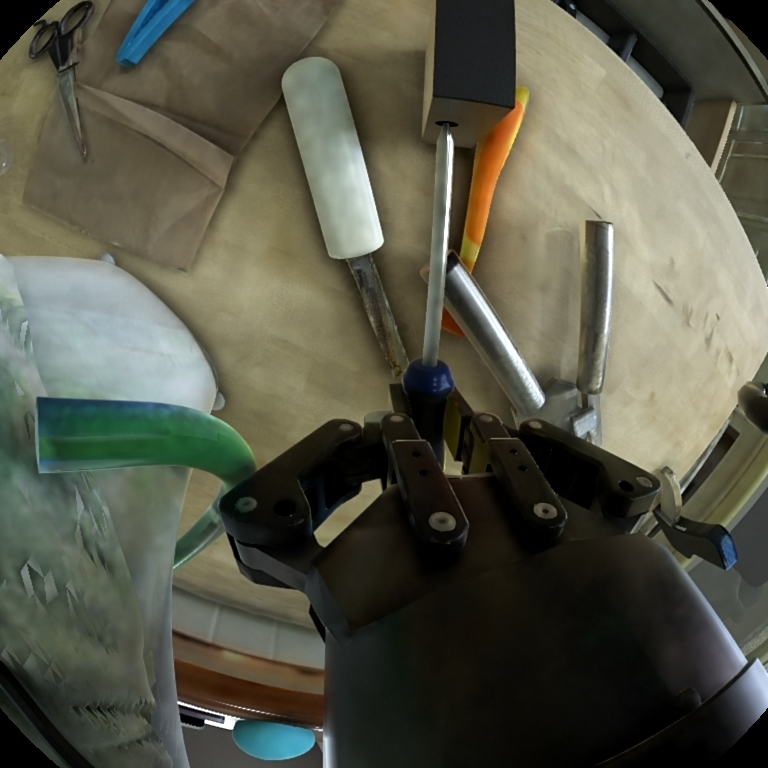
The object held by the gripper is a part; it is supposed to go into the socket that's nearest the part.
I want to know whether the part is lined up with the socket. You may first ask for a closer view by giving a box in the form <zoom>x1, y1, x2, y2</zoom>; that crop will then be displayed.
<zoom>400, 110, 510, 220</zoom>
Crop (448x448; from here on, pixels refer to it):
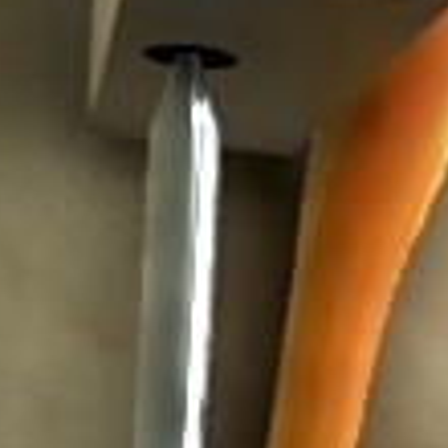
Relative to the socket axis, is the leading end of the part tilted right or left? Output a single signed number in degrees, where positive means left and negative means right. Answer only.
1
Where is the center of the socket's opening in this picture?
(190, 57)
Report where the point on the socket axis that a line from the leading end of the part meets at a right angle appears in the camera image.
(189, 79)
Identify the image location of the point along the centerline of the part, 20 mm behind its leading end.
(180, 252)
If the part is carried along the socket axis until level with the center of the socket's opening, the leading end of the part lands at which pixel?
(189, 31)
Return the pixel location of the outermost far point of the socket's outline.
(190, 68)
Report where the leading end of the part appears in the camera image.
(188, 55)
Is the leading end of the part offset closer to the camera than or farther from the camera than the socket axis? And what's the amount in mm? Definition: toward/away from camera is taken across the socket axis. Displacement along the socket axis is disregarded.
10 mm closer
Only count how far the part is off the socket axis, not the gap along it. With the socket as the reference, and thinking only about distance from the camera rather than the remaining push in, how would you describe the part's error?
Closer to the camera than the target
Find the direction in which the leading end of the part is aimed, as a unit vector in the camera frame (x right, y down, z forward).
[0.03, -0.88, -0.47]
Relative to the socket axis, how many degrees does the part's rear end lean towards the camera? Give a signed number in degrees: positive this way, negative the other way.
-1
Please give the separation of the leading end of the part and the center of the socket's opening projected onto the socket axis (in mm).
3
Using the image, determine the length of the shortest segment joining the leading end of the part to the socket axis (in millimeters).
10
